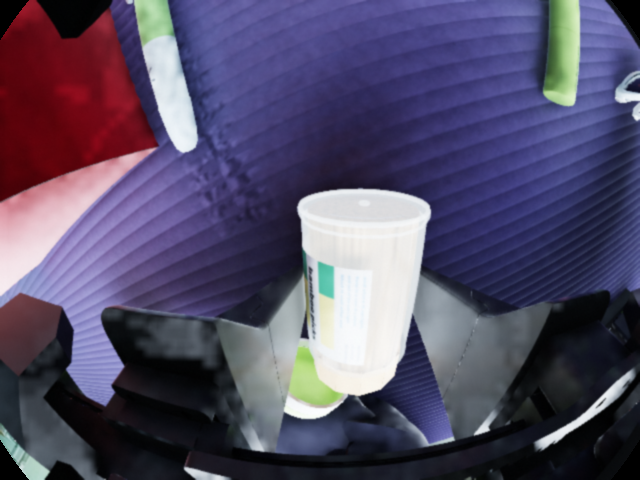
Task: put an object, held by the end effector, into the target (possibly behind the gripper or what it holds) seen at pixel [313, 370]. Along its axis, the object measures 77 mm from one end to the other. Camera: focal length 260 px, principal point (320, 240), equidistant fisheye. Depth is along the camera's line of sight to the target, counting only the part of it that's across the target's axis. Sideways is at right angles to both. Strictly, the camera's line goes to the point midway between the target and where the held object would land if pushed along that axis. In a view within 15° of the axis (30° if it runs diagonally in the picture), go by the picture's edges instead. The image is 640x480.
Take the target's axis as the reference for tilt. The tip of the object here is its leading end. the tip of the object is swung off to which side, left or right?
right
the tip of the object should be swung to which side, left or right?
left
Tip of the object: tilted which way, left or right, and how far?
24.1° to the right
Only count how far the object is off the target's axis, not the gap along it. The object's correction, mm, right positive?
-13.3 mm
